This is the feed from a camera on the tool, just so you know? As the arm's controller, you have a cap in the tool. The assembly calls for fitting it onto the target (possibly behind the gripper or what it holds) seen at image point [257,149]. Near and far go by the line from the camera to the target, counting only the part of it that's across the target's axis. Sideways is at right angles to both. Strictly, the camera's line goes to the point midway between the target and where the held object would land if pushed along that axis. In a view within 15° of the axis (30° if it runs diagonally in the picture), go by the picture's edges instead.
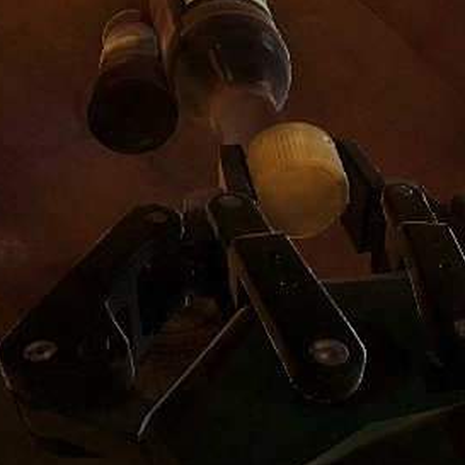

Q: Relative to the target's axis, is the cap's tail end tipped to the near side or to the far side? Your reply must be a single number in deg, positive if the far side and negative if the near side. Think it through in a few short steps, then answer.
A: If it were straight, the cap would be seen about 41° from end-on
It's seen about 38° from end-on
Its tail end leans 41 - 38 = 3° to the near side, so its leading end points to the far side
Answer: -3
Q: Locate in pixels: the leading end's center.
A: (288, 165)
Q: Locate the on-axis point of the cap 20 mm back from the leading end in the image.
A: (299, 205)
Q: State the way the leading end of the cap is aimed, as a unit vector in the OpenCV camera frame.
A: [-0.01, -0.58, 0.81]
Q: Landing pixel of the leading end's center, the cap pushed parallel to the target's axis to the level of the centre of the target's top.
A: (279, 142)
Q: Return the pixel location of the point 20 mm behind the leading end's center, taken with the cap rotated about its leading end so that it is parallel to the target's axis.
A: (304, 206)
